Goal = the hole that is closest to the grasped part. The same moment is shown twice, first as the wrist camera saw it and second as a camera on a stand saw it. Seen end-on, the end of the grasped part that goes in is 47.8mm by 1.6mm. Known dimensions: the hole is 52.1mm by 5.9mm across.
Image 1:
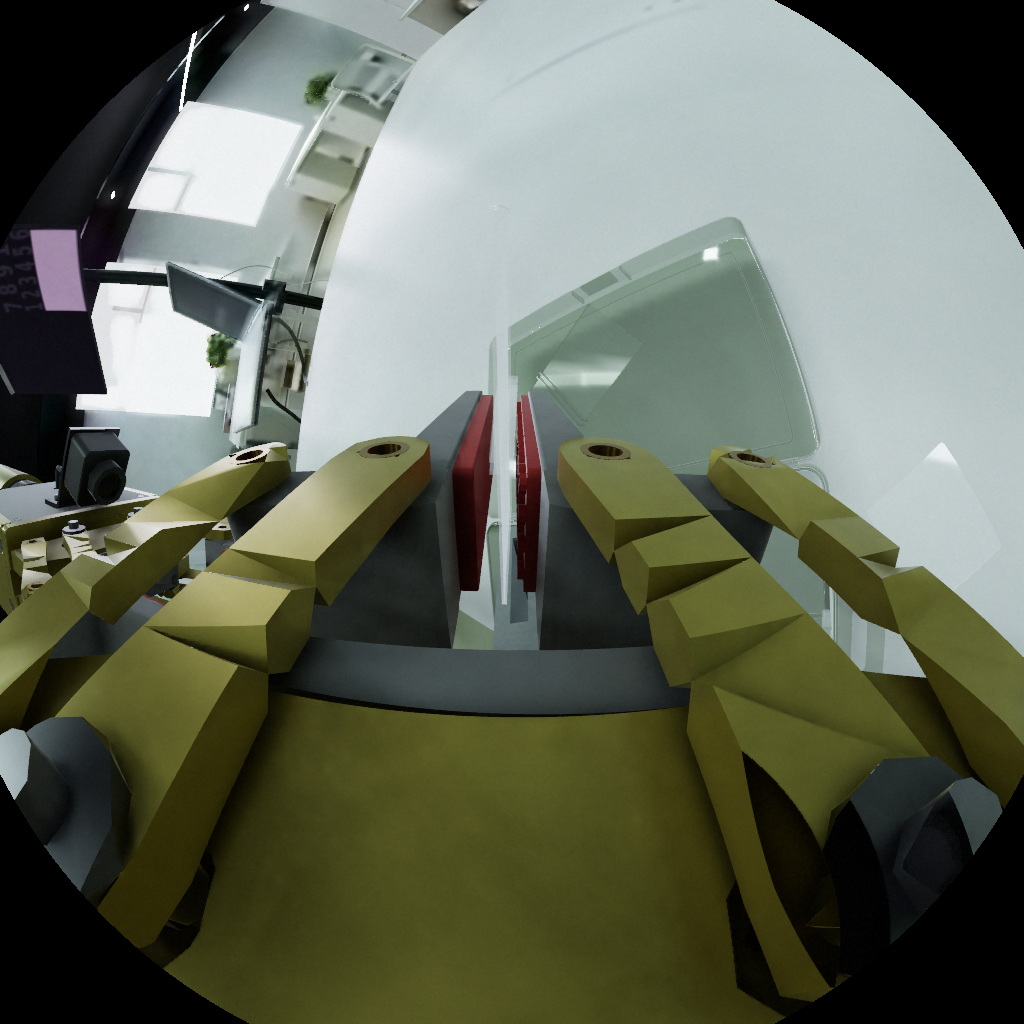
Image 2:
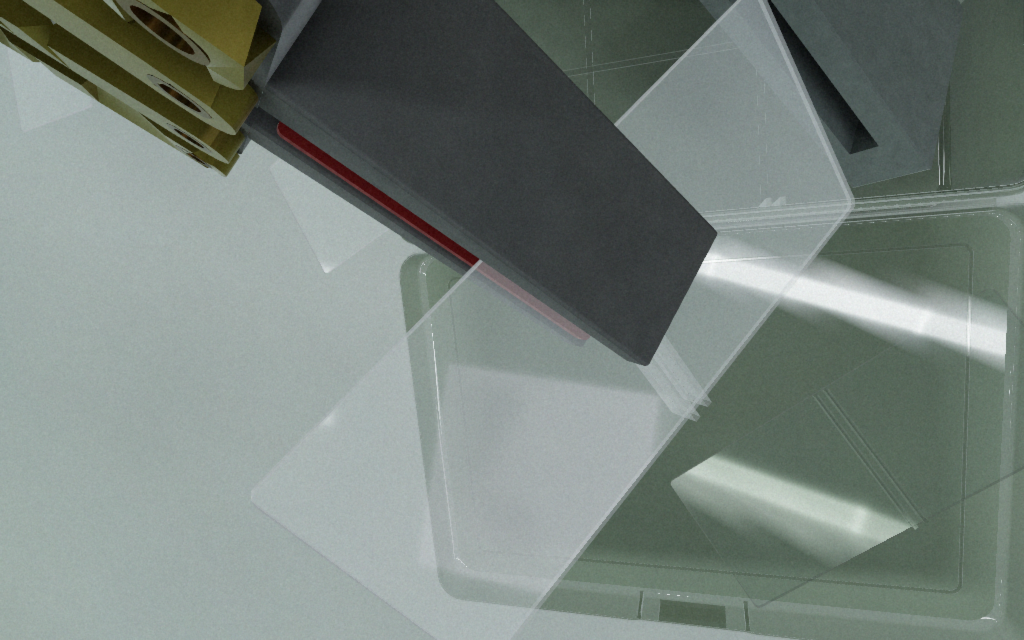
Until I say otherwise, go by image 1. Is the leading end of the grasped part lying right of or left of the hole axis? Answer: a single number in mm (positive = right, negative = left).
-2
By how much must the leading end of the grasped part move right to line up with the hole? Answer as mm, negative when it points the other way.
2
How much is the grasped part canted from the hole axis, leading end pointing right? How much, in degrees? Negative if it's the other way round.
-9
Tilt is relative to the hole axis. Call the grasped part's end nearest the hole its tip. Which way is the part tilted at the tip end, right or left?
Left
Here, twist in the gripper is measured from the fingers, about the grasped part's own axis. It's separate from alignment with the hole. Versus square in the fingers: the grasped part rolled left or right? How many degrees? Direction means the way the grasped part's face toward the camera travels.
Left, 1 deg
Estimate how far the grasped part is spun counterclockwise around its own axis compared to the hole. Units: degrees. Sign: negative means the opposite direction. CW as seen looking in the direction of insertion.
-3
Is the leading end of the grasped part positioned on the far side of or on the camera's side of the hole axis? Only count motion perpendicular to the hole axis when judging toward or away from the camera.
Far side
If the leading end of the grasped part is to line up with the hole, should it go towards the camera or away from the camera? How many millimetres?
Towards, 3 mm
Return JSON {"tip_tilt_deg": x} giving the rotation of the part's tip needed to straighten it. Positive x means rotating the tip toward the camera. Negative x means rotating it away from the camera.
{"tip_tilt_deg": 17}
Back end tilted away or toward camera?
toward
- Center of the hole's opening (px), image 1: (519, 573)
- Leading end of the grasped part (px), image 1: (507, 551)
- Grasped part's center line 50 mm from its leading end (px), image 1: (505, 433)
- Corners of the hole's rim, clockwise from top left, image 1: (512, 538), (525, 535), (528, 621), (510, 623)
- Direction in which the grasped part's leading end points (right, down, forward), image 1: [0.00, 0.73, 0.68]
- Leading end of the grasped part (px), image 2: (808, 104)
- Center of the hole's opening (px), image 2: (799, 65)
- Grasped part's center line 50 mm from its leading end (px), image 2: (645, 291)
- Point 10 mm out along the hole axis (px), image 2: (786, 104)
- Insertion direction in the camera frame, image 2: [0.39, -0.87, 0.32]
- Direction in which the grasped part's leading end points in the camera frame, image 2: [0.66, -0.71, 0.25]
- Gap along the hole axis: 9 mm
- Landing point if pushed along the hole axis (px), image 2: (819, 69)
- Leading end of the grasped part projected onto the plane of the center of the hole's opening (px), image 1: (512, 570)
